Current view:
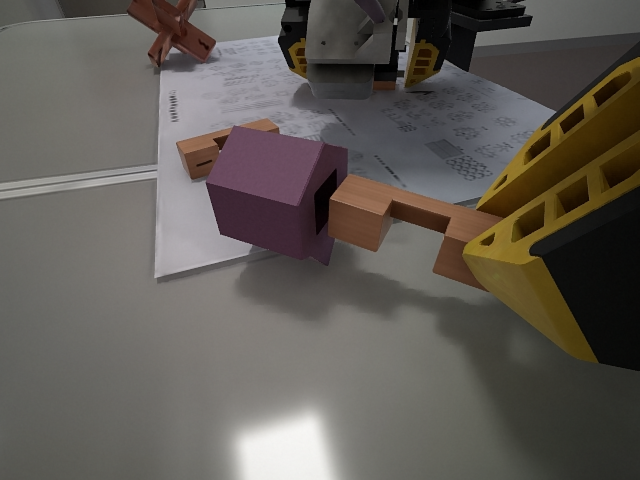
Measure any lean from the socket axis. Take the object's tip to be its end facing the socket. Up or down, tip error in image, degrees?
Up 4°
